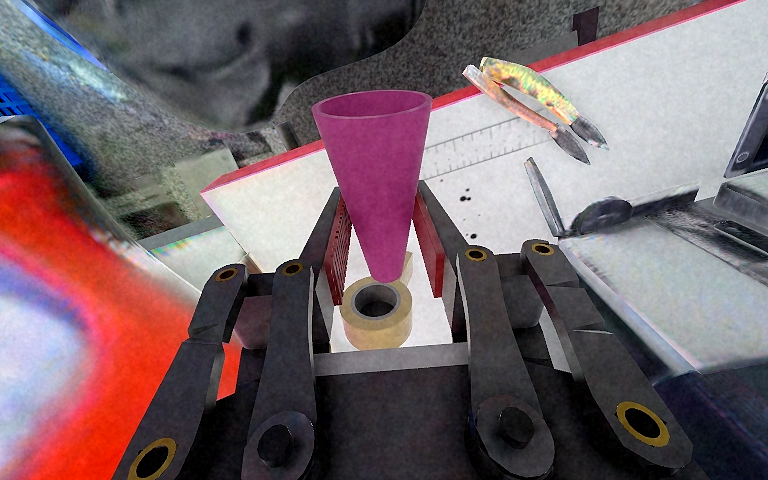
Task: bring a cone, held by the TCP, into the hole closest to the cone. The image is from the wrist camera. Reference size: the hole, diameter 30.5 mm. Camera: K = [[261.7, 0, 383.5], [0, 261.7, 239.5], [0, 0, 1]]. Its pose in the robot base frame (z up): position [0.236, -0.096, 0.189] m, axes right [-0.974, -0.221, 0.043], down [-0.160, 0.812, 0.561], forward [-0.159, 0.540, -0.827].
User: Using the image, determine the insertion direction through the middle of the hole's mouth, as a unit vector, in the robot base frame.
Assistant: [-0.28, 0.96, 0.00]
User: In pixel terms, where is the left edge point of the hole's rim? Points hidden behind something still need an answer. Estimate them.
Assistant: (354, 302)
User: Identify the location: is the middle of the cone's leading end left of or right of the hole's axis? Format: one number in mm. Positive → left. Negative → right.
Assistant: -9.3
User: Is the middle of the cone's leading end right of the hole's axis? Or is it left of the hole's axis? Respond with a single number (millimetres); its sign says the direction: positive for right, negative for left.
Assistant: 9.3
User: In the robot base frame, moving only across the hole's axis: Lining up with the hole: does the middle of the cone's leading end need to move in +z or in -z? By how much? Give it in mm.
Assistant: -z, 0.2 mm
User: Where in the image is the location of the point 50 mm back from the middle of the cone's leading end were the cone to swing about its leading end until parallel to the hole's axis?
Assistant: (381, 201)
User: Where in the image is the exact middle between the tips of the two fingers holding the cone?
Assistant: (380, 203)
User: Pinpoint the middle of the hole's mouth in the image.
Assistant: (375, 299)
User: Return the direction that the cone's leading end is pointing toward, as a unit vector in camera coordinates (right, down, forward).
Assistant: [0.07, 0.77, 0.63]
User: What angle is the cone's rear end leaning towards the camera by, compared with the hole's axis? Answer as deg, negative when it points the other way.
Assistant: 4.7
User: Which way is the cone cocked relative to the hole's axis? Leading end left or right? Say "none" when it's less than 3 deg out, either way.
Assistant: none
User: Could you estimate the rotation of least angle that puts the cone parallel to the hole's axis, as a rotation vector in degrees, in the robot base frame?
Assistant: [4, 1, -1]
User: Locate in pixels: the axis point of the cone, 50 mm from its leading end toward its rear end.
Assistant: (380, 205)
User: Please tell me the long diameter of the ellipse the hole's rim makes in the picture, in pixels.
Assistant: 43 px
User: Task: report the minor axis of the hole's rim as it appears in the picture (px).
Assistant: 32 px
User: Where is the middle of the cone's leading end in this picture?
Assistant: (386, 270)
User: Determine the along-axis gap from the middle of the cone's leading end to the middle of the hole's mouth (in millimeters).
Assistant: 26.8 mm
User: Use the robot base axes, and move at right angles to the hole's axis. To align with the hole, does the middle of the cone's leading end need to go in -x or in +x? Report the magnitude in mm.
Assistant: +x, 8.9 mm
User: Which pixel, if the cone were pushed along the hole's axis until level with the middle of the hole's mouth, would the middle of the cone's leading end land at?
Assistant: (388, 299)
